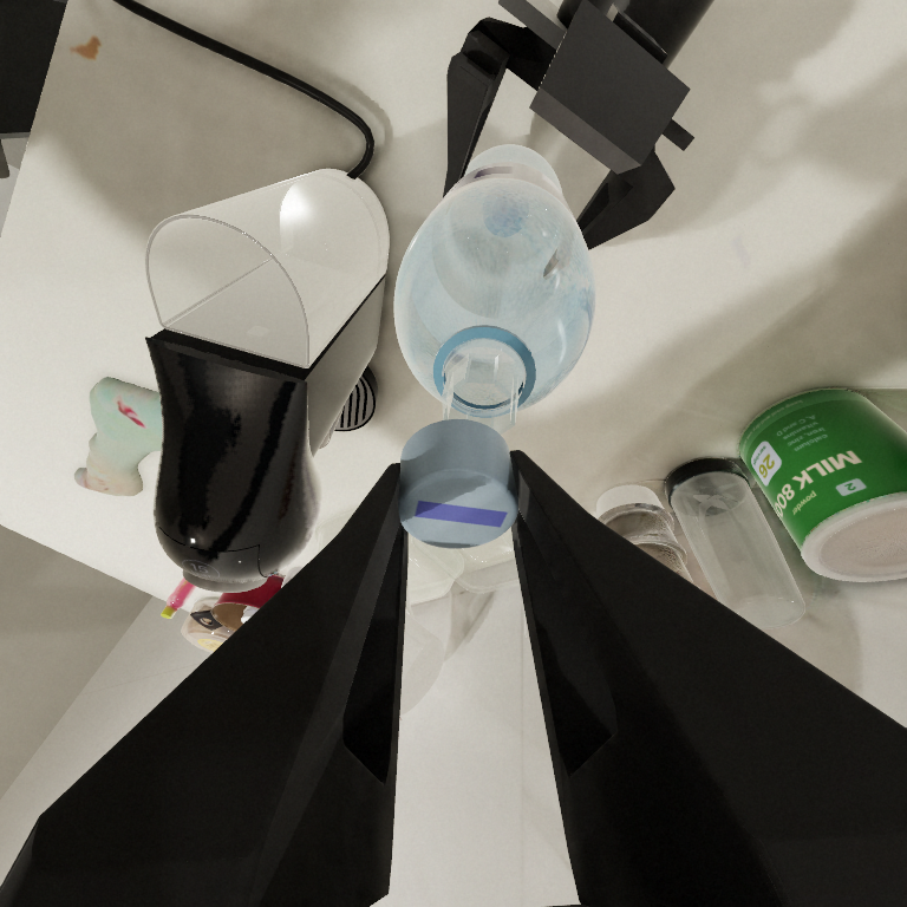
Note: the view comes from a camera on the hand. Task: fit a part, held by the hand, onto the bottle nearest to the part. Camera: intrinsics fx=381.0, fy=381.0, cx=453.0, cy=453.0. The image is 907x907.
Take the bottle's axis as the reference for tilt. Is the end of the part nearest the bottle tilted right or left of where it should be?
left
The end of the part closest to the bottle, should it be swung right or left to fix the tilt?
It should be swung right.
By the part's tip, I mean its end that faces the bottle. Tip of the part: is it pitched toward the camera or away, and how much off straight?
Away, 2°
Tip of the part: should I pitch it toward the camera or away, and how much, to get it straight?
Toward, 2°
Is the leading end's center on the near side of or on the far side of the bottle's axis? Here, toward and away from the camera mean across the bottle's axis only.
far side
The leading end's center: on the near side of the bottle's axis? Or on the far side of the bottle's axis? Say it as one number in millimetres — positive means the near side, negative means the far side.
-4.8
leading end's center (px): [455, 463]
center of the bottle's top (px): [479, 411]
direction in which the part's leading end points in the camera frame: [-0.04, -0.66, 0.75]
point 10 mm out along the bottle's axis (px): [476, 433]
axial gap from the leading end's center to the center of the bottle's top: 17.7 mm
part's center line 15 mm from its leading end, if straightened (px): [447, 508]
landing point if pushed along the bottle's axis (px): [463, 422]
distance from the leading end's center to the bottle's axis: 6.3 mm
